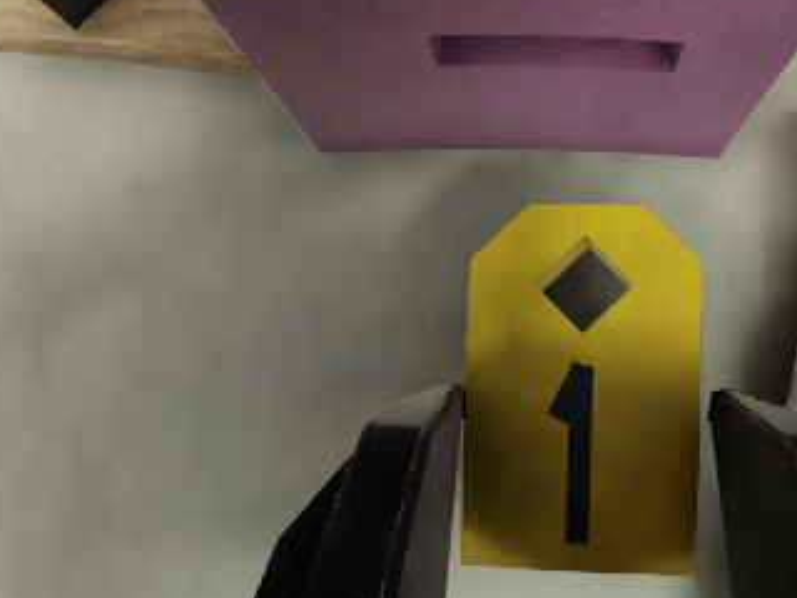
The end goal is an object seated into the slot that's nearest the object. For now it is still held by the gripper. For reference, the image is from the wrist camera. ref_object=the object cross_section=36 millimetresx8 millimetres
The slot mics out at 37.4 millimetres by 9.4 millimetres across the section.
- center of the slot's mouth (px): (556, 51)
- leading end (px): (587, 210)
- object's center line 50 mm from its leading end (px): (579, 523)
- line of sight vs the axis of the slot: 59°
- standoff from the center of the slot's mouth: 0.0210 m
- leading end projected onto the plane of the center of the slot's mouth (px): (587, 95)
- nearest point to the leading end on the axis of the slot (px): (554, 179)

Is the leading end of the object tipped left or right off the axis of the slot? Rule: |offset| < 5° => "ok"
ok

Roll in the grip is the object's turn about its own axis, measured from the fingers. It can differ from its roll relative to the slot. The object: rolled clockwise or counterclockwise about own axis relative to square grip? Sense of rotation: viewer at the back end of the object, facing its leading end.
counterclockwise

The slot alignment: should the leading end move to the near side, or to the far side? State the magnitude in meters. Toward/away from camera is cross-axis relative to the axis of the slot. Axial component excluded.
near side, 0.0148 m

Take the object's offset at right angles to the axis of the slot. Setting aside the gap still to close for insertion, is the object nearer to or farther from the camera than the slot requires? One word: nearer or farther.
farther

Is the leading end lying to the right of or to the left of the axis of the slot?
right

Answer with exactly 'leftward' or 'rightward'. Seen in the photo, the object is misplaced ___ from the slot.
rightward

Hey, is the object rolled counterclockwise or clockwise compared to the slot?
counterclockwise

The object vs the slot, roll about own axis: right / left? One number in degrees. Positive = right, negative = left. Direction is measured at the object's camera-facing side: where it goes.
-9
